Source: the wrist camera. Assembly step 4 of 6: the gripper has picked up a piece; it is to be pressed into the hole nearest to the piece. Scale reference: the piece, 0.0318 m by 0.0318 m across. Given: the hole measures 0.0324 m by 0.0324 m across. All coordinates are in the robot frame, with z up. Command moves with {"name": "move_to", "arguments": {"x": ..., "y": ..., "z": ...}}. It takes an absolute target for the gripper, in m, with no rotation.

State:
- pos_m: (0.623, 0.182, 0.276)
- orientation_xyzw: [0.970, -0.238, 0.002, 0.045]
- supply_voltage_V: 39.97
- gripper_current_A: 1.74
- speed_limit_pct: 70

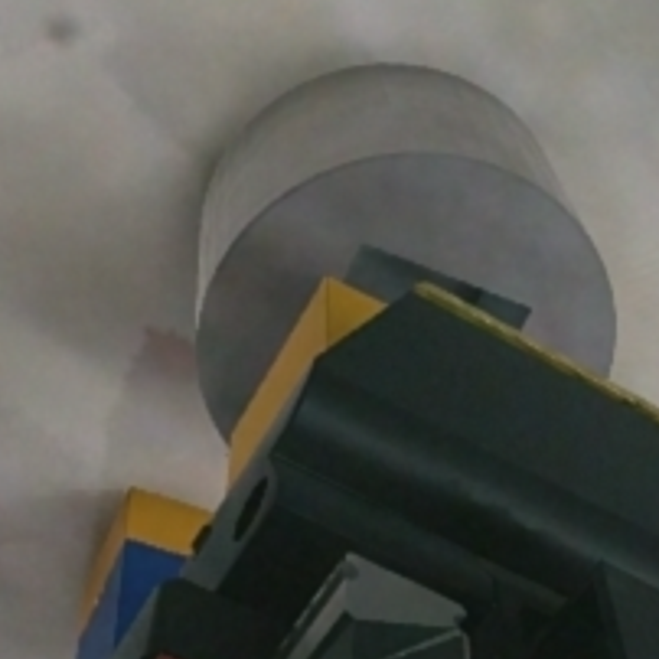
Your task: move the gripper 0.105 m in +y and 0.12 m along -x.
{"name": "move_to", "arguments": {"x": 0.503, "y": 0.287, "z": 0.276}}
